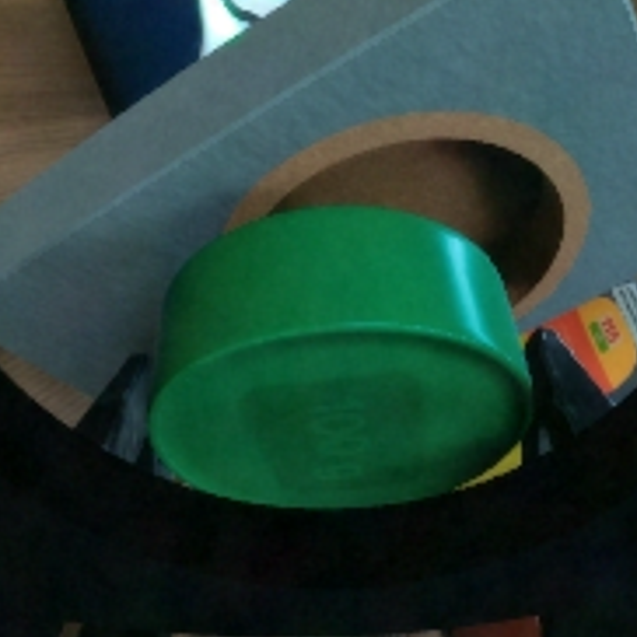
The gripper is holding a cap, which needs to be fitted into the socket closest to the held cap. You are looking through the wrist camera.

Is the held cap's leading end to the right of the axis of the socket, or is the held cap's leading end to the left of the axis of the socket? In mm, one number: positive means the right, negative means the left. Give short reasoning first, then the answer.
Leading end at (334, 336), socket at (410, 266)
Gap along the axis ≈ 14.6 mm
Pushed straight in, it lands at (325, 278)
Its miss has a component of 85.2 px to the left
Scale that way ≈ 4.85 px/mm
Offset = 85.2 / 4.85 = 17.6 mm
Final answer: -17.6
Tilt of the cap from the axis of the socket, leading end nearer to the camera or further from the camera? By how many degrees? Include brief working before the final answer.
If it were straight, the cap would be seen about 57° from end-on
It's seen about 52° from end-on
Its tail end leans 57 - 52 = 5° nearer to the camera, so its leading end points further from the camera
Final answer: further, 5 degrees
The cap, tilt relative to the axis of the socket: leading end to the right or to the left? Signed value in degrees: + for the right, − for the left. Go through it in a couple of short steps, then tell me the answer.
Leading end at (334, 336)
20 mm back along its center line: (341, 426)
If it were straight, that would be at (348, 429)
The difference has a component of 5.5 px to the left
At about 5.77 px/mm, that's 5.5 / 5.77 = 1.0 mm
Its tail end leans asin(1.0 / 20) = 3° that way, so its leading end points to the right
Final answer: +3
